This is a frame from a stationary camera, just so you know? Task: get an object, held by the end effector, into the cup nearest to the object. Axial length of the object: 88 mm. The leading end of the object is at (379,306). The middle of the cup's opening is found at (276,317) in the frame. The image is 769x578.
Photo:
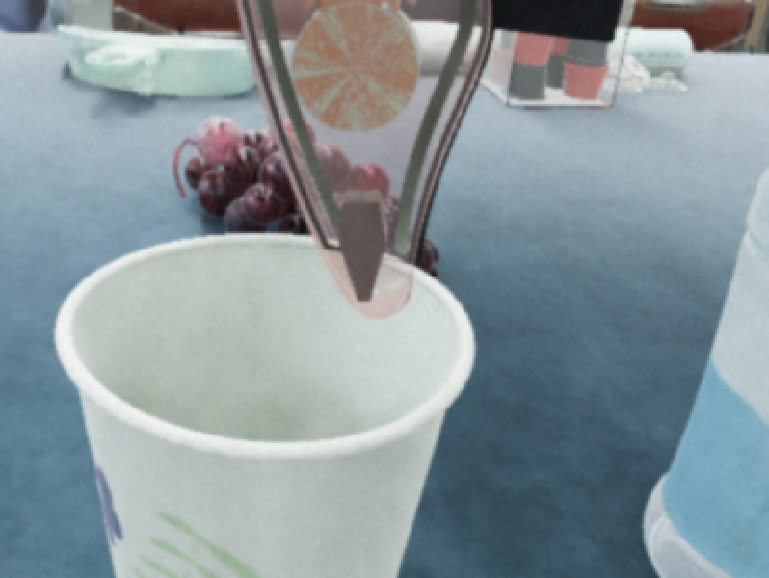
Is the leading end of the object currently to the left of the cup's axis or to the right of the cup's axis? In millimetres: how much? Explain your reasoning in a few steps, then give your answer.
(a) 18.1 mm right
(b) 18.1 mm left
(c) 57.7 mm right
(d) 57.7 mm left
Lower end at (379,306), cup at (276,317)
Gap along the axis ≈ 6.3 mm
Pushed straight in, it lands at (375,337)
Its miss has a component of 100.5 px to the right
Scale that way ≈ 5.56 px/mm
Offset = 100.5 / 5.56 = 18.1 mm
=> a
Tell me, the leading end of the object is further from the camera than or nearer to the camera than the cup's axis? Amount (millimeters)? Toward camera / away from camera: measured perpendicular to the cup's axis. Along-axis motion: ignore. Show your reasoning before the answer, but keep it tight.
Lower end at (379,306), cup at (276,317)
Gap along the axis ≈ 6.3 mm
Pushed straight in, it lands at (375,337)
Its miss has a component of 10.5 px nearer to the camera
Scale that way ≈ 2.76 px/mm
Offset = 10.5 / 2.76 = 3.8 mm
=> Nearer, 3.8 mm
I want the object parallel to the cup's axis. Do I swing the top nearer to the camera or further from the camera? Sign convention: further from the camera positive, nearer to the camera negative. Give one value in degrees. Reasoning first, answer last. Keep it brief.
Lower end at (379,306)
50 mm back along its center line: (380,11)
If it were straight, that would be at (415,13)
The difference has a component of 0.4 px further from the camera
At about 1.19 px/mm, that's 0.4 / 1.19 = 0.3 mm
Its top leans asin(0.3 / 50) = 0° that way
=> 0
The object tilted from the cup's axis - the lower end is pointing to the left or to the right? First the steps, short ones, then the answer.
Lower end at (379,306)
50 mm back along its center line: (380,11)
If it were straight, that would be at (415,13)
The difference has a component of 34.6 px to the left
At about 6.69 px/mm, that's 34.6 / 6.69 = 5.2 mm
Its top leans asin(5.2 / 50) = 6° that way, so its lower end points to the right
=> Right
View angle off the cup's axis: 61°
